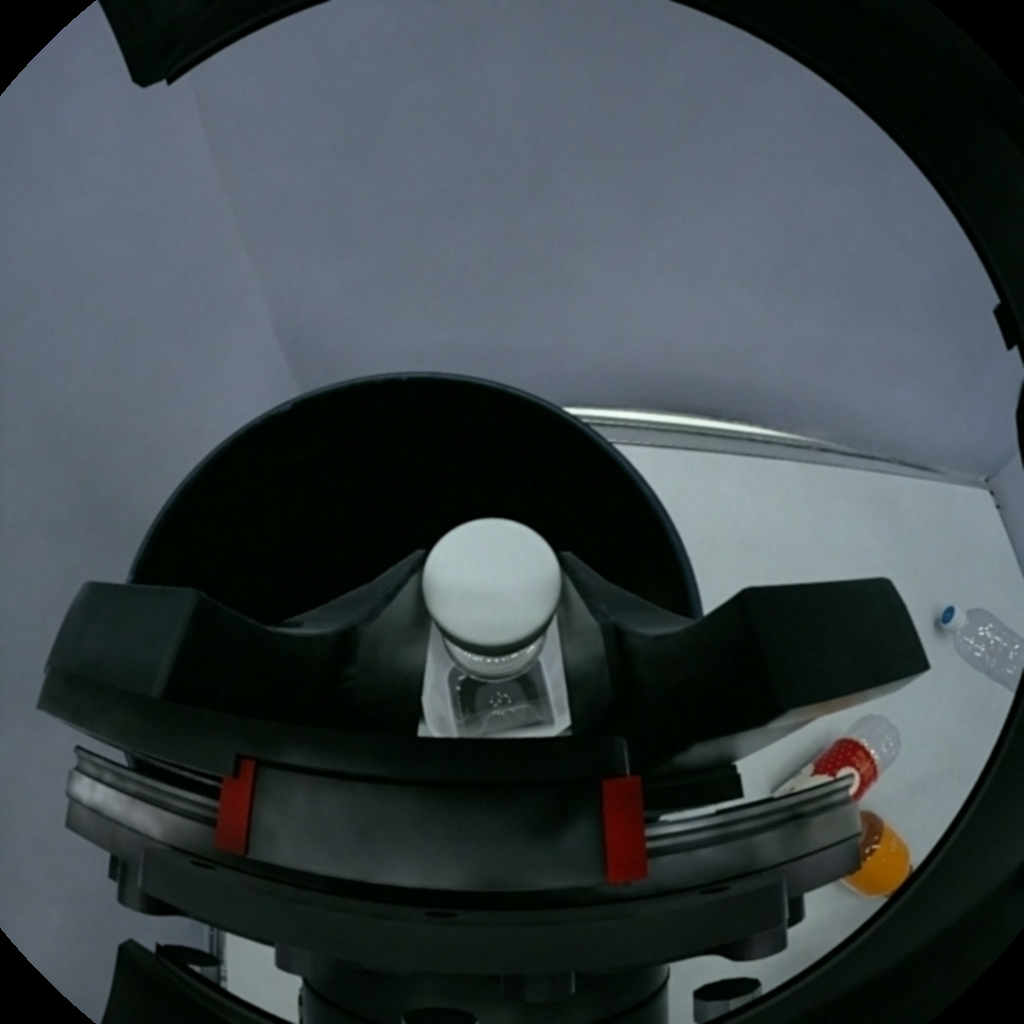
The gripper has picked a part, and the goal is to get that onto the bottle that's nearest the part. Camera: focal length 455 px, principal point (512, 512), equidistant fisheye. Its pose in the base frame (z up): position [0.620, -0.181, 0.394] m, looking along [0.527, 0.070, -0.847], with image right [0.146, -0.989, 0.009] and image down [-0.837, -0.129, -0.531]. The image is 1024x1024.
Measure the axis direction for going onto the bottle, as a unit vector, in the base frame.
[0.00, 0.00, -1.00]
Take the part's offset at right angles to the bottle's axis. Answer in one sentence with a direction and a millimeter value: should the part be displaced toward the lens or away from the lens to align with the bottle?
It should be displaced 2 mm away from the lens.
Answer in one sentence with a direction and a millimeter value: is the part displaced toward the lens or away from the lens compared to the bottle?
It is displaced 2 mm toward the lens.
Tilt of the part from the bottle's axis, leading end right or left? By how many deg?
0 deg
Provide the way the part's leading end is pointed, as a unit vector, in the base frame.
[0.00, 0.00, -1.00]
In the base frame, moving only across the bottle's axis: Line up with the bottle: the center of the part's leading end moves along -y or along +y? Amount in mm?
+y, 1 mm
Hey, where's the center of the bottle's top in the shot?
(491, 614)
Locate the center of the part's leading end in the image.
(492, 593)
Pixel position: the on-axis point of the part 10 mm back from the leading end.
(491, 580)
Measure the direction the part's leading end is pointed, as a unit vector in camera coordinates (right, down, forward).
[-0.01, 0.53, 0.85]
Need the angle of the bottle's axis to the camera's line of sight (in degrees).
19 deg
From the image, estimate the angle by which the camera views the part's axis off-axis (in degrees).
22 deg
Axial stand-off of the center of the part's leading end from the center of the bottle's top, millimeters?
24 mm
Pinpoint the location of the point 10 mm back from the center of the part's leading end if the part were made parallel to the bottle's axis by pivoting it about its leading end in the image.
(491, 580)
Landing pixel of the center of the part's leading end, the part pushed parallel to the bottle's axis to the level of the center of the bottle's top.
(494, 618)
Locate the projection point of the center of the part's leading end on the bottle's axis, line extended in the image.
(489, 589)
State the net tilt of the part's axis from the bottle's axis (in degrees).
0 deg
